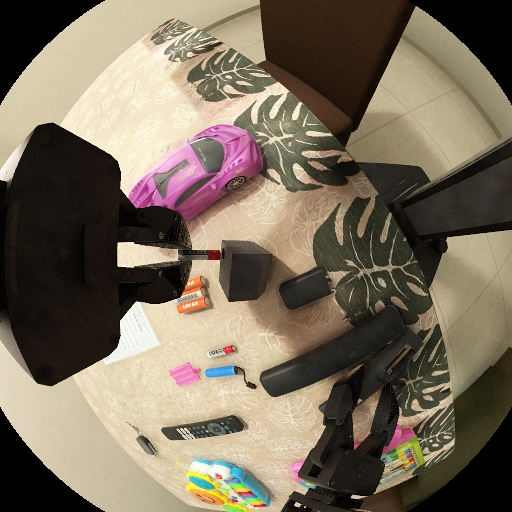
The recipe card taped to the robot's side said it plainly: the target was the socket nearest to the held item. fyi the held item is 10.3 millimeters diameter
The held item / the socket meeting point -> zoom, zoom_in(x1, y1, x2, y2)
zoom_in(150, 200, 250, 300)
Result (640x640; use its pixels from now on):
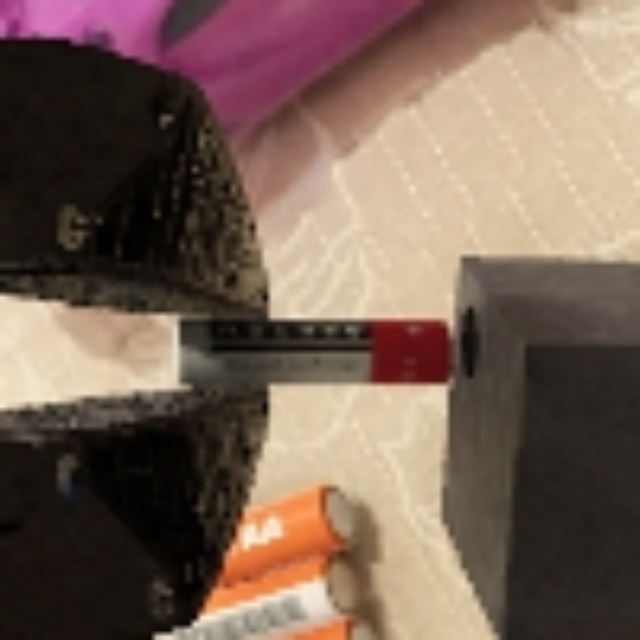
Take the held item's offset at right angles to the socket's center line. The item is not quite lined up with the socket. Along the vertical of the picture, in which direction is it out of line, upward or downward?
Downward
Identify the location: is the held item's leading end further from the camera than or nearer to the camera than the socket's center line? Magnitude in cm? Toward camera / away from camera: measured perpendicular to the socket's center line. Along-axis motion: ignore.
Can't tell exactly from this view: somewhere between 0.70 cm nearer and 1.20 cm further. A closer look or another angle would help.
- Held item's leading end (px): [453, 352]
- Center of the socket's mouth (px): [469, 342]
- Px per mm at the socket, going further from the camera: 1.4
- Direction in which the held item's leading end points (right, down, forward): [0.92, 0.00, 0.40]
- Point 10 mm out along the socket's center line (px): [409, 342]
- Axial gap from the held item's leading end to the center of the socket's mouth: 0.37 cm
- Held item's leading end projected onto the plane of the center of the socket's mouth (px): [475, 352]
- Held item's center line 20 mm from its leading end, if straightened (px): [329, 352]
